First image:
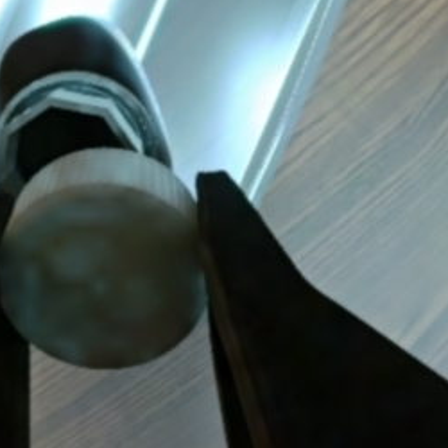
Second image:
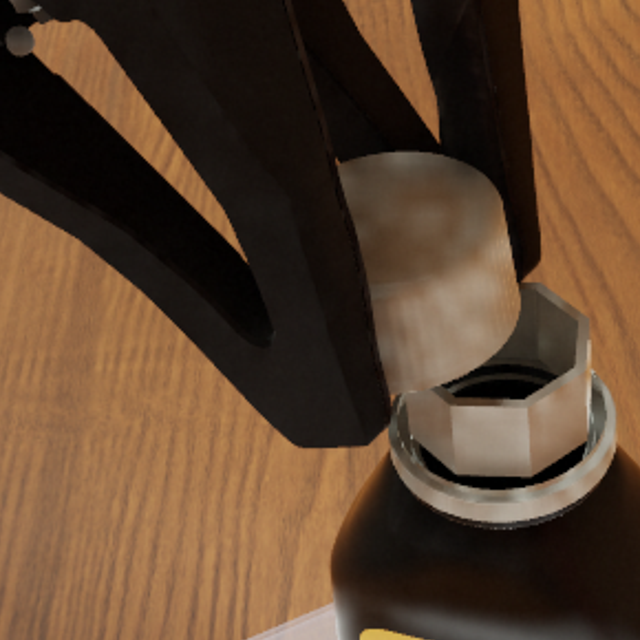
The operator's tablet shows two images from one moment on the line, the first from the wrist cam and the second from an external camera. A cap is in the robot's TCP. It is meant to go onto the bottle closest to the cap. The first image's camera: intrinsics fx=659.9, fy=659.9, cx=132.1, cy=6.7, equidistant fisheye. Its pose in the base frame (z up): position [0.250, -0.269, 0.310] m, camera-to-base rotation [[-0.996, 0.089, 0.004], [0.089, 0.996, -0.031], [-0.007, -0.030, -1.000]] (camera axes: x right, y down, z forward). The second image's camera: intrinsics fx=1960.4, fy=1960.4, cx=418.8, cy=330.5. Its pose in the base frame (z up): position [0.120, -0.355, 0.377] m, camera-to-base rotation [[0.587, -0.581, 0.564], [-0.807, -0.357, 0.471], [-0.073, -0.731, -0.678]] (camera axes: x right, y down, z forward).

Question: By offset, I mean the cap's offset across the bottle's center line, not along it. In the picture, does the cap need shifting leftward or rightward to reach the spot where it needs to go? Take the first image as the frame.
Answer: It needs shifting leftward.

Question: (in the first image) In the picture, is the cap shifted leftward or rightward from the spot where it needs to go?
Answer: It's shifted rightward.

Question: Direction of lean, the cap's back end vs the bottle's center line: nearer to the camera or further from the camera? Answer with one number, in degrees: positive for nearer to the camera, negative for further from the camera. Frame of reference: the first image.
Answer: -6

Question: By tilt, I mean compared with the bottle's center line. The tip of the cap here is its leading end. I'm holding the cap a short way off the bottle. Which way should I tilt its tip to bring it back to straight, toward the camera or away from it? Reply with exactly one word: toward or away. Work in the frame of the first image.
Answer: away

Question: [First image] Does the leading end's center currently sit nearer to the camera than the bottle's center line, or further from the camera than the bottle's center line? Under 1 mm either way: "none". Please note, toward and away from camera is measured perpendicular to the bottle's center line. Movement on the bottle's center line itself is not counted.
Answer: further

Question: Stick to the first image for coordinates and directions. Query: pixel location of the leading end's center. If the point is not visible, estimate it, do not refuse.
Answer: (106, 239)

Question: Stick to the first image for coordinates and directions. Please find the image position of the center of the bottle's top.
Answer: (65, 172)

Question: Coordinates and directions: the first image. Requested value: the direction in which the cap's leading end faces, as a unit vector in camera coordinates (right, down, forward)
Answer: [0.01, -0.07, 1.00]

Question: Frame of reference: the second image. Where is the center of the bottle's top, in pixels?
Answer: (496, 342)

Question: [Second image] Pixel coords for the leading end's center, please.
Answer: (401, 316)

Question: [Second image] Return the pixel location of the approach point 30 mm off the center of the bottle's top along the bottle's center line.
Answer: (484, 152)

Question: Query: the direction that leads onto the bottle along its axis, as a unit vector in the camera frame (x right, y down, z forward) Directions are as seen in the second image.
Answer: [0.07, 0.73, 0.68]

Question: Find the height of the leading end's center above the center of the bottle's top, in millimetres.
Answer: 3.9

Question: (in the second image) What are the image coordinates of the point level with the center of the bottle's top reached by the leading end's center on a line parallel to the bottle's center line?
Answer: (404, 339)

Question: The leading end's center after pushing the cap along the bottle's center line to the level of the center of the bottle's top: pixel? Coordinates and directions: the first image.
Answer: (107, 231)

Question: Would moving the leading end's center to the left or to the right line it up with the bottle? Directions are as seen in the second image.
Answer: right
